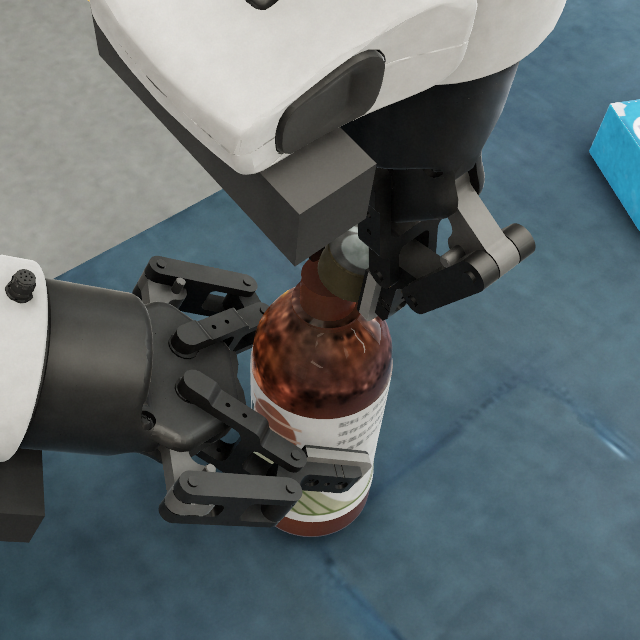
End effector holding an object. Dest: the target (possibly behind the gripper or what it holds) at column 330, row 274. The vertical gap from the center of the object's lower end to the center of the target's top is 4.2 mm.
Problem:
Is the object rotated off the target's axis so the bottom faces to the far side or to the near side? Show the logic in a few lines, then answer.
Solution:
Bottom at [352, 273]
10 mm back along its center line: [358, 258]
If it were straight, that would be at [354, 257]
The difference has a component of 0.8 px to the near side
At about 1.77 px/mm, that's 0.8 / 1.77 = 0.5 mm
Its top leans asin(0.5 / 10) = 3° that way, so its bottom points to the far side
Answer: far side

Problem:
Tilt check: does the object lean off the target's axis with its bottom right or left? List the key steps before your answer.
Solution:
Bottom at [352, 273]
10 mm back along its center line: [358, 258]
If it were straight, that would be at [354, 257]
The difference has a component of 4.0 px right
At about 2.39 px/mm, that's 4.0 / 2.39 = 1.7 mm
Its top leans asin(1.7 / 10) = 10° that way, so its bottom points left
Answer: left

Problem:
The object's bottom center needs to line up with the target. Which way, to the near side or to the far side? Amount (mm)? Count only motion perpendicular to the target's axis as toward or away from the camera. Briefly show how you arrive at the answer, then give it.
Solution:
Bottom at [352, 273], target at [330, 274]
Gap along the axis ≈ 4.2 mm
Pushed straight on, it lands at [351, 279]
Its miss has a component of 2.7 px to the near side
Scale that way ≈ 1.75 px/mm
Offset = 2.7 / 1.75 = 1.5 mm
Answer: far side, 1.5 mm
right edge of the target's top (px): [359, 277]
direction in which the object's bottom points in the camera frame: [-0.21, 0.56, 0.80]
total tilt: 10 degrees
